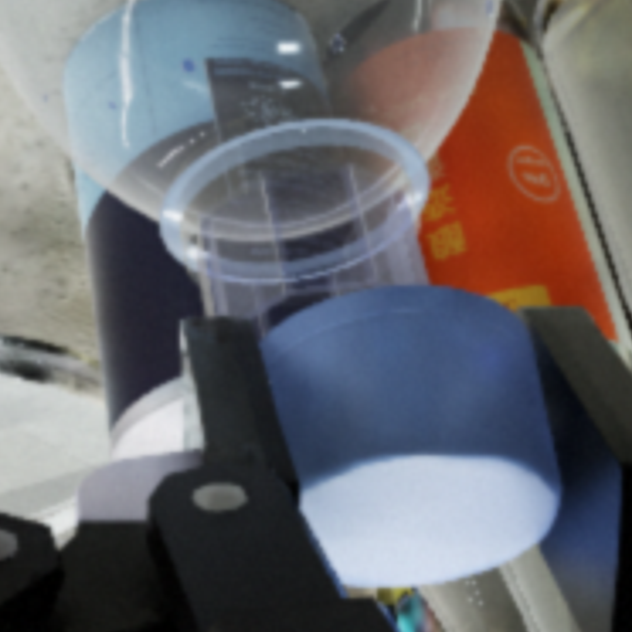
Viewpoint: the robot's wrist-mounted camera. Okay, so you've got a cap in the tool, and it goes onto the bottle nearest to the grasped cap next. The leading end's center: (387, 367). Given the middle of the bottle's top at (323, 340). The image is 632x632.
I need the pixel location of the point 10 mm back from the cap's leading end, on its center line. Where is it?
(400, 450)
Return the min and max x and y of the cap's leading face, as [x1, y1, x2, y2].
[244, 283, 532, 440]
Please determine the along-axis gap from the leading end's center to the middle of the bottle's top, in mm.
4.7 mm
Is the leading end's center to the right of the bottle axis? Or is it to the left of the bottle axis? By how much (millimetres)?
right, 5.9 mm
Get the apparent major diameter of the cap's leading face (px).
289 px
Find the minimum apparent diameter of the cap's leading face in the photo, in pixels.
153 px
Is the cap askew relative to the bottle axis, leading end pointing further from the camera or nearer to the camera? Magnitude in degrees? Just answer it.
further, 5°
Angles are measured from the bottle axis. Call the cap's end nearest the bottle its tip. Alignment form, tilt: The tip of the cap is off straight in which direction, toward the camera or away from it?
The tip is off straight by 5° away from the camera.
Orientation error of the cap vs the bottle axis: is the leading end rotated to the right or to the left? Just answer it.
right
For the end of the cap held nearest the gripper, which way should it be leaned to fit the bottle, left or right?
right
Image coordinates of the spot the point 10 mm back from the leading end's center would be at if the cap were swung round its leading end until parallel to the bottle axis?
(408, 453)
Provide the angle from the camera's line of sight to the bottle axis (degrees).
62°
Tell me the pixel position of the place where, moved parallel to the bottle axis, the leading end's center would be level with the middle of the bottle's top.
(378, 328)
